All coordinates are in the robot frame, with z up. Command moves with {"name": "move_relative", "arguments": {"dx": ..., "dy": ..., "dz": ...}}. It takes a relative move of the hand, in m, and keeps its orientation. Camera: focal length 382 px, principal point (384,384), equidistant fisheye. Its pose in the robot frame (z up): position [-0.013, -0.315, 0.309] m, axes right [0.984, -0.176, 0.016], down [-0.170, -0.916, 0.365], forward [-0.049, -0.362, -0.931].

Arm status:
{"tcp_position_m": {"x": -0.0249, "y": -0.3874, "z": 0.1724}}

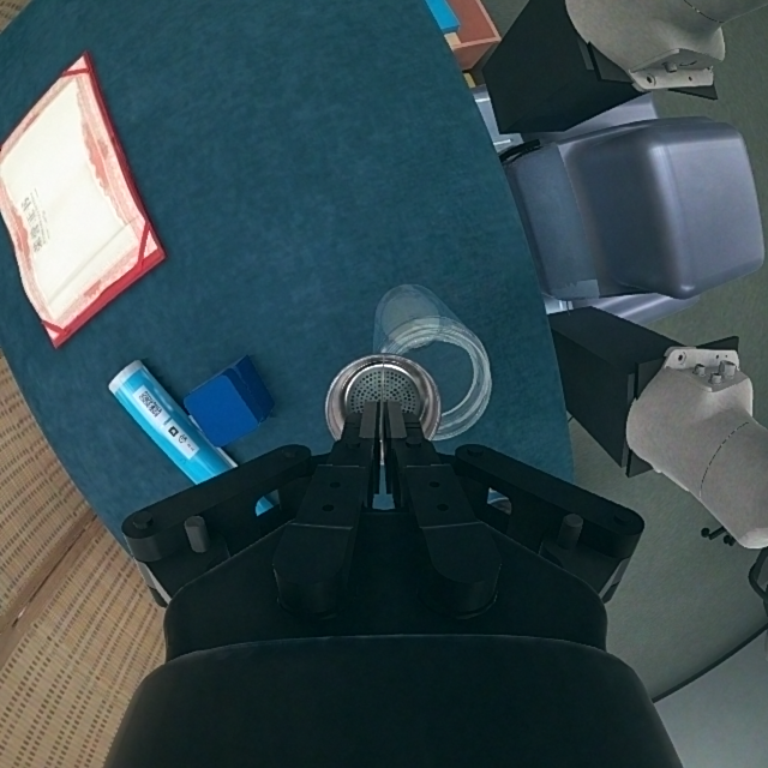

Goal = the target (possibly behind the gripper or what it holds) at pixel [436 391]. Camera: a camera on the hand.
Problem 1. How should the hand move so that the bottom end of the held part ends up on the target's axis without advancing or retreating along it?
{"name": "move_relative", "arguments": {"dx": 0.0269, "dy": -0.0040, "dz": 0.0000}}
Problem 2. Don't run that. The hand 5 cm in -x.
{"name": "move_relative", "arguments": {"dx": -0.0500, "dy": 0.0000, "dz": 0.0000}}
